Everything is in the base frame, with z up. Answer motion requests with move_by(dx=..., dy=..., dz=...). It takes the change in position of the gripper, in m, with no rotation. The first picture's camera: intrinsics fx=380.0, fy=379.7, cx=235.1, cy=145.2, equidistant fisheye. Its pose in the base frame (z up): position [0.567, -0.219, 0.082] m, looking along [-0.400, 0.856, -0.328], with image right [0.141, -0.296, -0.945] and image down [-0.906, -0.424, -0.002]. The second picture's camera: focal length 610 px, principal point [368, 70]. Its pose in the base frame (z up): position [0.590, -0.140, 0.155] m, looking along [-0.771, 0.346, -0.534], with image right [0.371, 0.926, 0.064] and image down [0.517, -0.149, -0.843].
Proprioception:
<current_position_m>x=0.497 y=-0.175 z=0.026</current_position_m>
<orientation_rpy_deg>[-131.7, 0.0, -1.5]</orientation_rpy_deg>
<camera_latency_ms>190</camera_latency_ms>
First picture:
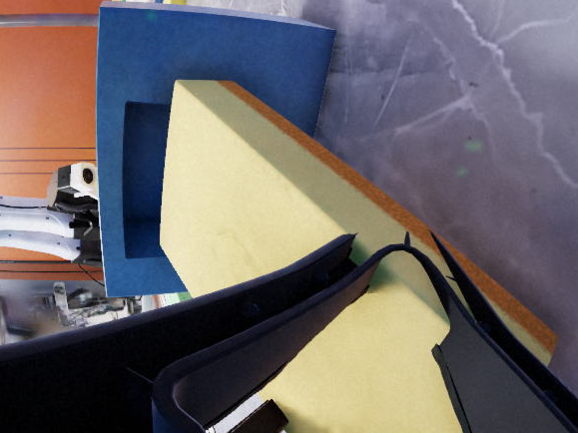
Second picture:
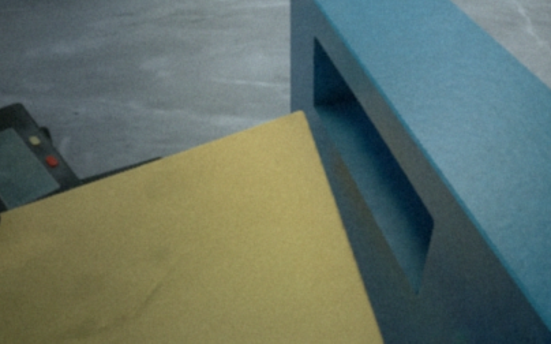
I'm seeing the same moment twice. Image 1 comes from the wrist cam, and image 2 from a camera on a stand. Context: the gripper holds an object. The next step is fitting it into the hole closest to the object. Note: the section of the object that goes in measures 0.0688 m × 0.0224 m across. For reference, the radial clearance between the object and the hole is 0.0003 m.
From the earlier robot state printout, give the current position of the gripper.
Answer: x=0.497 y=-0.175 z=0.026
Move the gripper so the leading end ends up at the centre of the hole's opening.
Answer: move_by(dx=-0.013, dy=0.007, dz=0.013)
